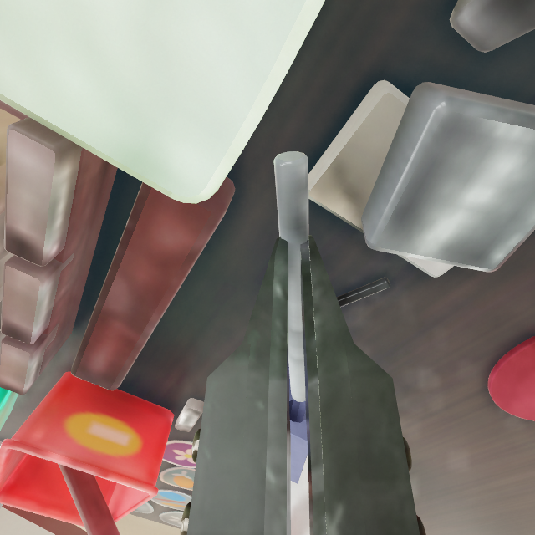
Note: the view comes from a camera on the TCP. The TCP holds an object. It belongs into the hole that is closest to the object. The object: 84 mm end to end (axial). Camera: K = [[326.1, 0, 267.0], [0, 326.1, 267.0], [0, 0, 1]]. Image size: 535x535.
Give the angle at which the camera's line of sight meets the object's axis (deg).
30.0°
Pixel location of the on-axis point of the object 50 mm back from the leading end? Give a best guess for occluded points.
[296, 289]
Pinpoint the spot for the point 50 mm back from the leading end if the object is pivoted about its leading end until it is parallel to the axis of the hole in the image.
[324, 289]
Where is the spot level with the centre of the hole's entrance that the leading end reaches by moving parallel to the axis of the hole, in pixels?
[295, 414]
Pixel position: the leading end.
[300, 394]
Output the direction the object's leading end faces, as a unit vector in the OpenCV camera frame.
[0.09, 0.78, 0.62]
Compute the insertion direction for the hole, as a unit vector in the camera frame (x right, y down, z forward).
[-0.06, 0.78, 0.62]
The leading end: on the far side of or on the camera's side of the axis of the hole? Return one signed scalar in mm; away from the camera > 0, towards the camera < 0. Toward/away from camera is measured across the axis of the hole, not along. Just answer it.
-2
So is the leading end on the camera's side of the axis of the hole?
yes
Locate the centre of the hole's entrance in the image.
[296, 410]
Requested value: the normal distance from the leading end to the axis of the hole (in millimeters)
2 mm
